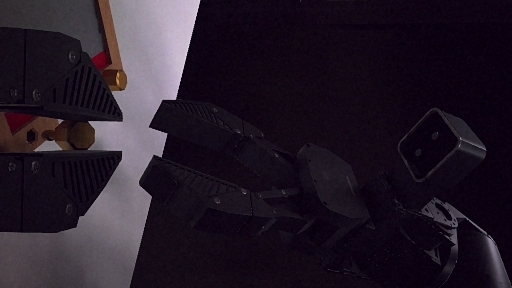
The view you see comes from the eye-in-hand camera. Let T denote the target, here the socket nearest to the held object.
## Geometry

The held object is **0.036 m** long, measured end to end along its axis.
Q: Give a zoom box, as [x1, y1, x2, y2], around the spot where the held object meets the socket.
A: [0, 80, 120, 200]
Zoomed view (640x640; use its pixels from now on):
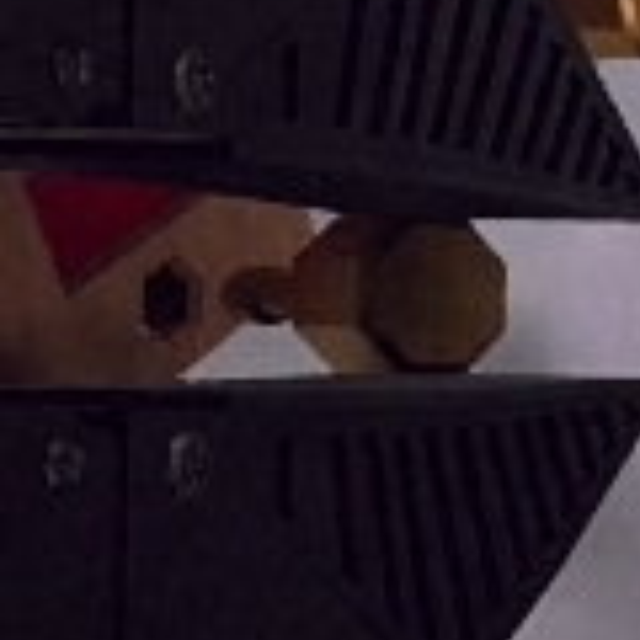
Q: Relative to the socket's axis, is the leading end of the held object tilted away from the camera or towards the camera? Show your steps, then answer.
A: If it were straight, the held object would be seen about 54° from end-on
It's seen about 28° from end-on
Its tail end leans 54 - 28 = 26° towards the camera, so its leading end points away from the camera
So: away
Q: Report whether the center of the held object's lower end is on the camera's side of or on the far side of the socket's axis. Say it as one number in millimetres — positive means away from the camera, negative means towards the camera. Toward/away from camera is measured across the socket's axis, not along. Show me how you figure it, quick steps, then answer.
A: Leading end at [230, 295], socket at [173, 303]
Gap along the axis ≈ 7.8 mm
Pushed straight in, it lands at [160, 293]
Its miss has a component of 13.7 px towards the camera
Scale that way ≈ 6.73 px/mm
Offset = 13.7 / 6.73 = 2.0 mm
So: -2.0
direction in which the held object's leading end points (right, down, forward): [-0.82, -0.01, 0.57]
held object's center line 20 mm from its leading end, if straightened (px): [412, 301]
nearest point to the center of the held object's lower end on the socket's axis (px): [243, 305]
